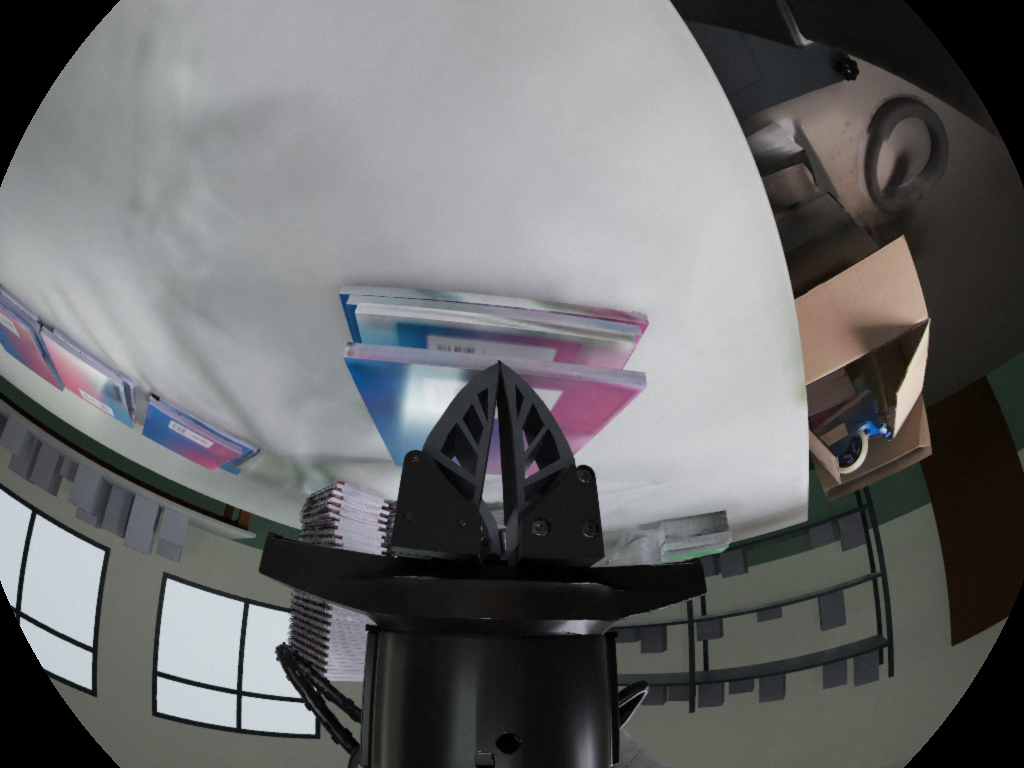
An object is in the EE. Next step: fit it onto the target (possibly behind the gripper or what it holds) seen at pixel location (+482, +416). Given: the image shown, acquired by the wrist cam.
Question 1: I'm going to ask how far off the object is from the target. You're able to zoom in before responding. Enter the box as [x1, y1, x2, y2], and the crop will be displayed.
[270, 190, 770, 690]
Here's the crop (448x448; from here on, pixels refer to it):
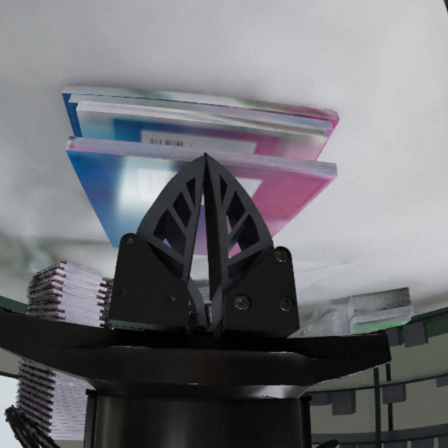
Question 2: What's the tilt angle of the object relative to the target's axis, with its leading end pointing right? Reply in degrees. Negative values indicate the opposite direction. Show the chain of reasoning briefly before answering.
Leading end at [190, 214]
10 mm back along its center line: [189, 227]
If it were straight, that would be at [189, 226]
The difference has a component of 0.1 px right
At about 1.34 px/mm, that's 0.1 / 1.34 = 0.1 mm
Its tail end leans asin(0.1 / 10) = 1° that way, so its leading end points left
So: -1
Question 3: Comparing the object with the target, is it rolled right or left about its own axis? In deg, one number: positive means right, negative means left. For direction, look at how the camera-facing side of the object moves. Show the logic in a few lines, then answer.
Across its leading end, its midline runs from [98, 205] to [279, 221]
Matched to the target, that would run from [98, 206] to [280, 220]
So it's rolled about 1° right
So: 1
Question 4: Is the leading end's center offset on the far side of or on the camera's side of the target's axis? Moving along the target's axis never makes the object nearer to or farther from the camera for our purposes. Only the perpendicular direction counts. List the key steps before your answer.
Leading end at [190, 214], target at [190, 203]
Gap along the axis ≈ 16.2 mm
Pushed straight on, it lands at [191, 196]
Its miss has a component of 7.0 px towards the camera
Scale that way ≈ 0.62 px/mm
Offset = 7.0 / 0.62 = 11.3 mm
So: Camera's side
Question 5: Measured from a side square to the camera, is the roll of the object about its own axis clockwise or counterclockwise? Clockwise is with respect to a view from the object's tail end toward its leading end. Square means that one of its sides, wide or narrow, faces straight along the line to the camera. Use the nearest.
Clockwise
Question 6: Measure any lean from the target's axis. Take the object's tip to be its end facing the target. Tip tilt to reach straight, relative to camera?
7° away from the camera.
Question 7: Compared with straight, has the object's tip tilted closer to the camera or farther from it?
Closer to the camera.
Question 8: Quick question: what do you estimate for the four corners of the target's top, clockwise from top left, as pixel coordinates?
[75, 109], [328, 137], [253, 251], [112, 239]
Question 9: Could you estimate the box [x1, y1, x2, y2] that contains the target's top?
[75, 109, 328, 251]
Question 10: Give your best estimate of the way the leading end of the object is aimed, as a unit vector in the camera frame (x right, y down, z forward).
[0.03, -0.89, 0.45]
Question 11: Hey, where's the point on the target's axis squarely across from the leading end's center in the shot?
[189, 221]
